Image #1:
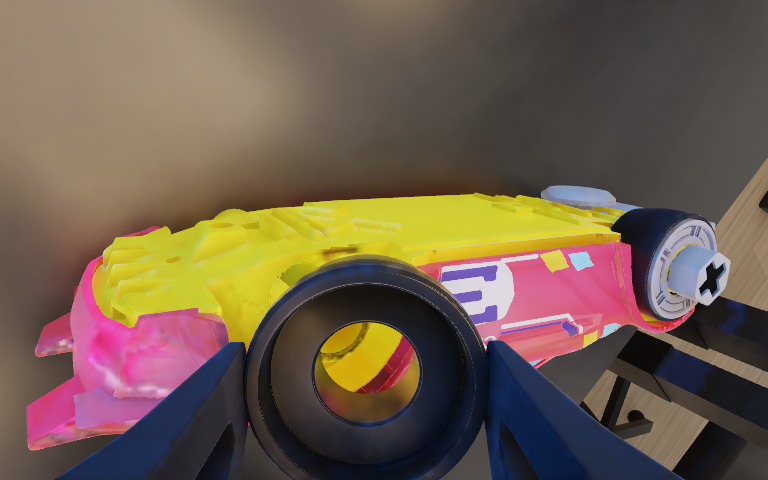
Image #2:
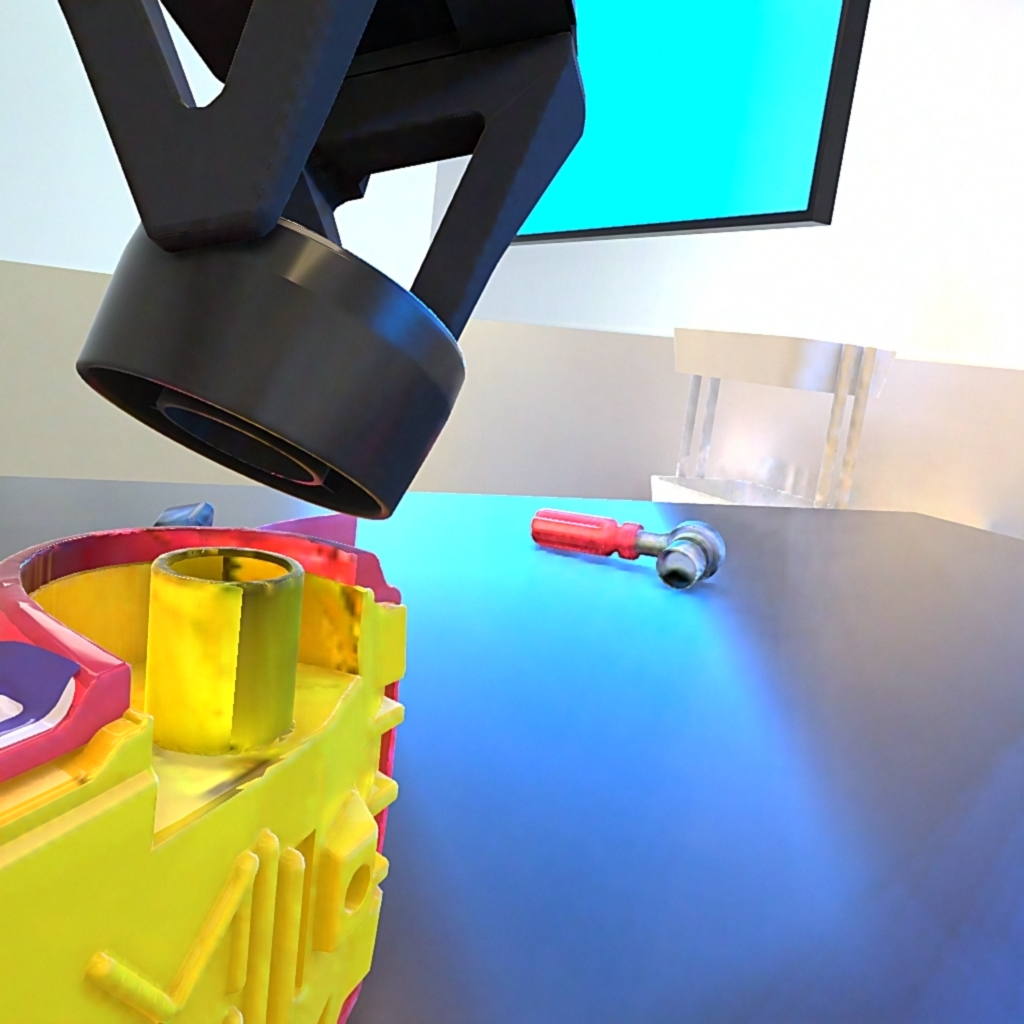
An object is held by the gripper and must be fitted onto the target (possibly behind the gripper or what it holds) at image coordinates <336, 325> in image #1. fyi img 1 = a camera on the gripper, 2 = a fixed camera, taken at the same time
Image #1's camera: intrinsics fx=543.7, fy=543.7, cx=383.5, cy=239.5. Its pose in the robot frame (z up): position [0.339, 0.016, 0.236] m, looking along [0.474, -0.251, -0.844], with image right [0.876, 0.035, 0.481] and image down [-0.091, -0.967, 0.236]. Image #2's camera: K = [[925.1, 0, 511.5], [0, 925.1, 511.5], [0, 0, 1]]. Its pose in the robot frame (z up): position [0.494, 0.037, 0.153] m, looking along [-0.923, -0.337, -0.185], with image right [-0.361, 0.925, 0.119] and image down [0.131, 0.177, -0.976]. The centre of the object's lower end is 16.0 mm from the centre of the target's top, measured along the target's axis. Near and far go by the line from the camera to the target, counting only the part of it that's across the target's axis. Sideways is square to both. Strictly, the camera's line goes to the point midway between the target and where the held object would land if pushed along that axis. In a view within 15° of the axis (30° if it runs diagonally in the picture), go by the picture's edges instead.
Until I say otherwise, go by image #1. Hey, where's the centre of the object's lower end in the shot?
x=367, y=348
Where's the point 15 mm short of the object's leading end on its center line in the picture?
x=367, y=373
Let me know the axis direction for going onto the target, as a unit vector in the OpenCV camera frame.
[-0.48, -0.24, 0.84]
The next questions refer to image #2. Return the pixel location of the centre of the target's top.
x=230, y=564
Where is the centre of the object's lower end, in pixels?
x=238, y=449
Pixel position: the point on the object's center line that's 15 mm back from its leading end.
x=287, y=352
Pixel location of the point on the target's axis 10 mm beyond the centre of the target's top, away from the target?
x=234, y=492
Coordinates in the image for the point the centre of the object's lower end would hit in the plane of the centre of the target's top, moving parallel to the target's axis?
x=231, y=565
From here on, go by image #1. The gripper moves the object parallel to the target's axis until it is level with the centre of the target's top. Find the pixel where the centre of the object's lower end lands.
x=338, y=323
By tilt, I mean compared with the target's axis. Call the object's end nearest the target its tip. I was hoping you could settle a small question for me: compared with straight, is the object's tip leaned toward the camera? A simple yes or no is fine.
No
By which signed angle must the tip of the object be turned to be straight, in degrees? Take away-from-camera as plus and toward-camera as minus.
-24°
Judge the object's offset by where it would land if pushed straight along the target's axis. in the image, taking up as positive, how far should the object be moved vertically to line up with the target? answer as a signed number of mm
-1 mm
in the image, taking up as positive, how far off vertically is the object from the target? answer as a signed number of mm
+1 mm
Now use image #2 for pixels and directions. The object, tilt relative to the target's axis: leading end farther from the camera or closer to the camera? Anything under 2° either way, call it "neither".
closer
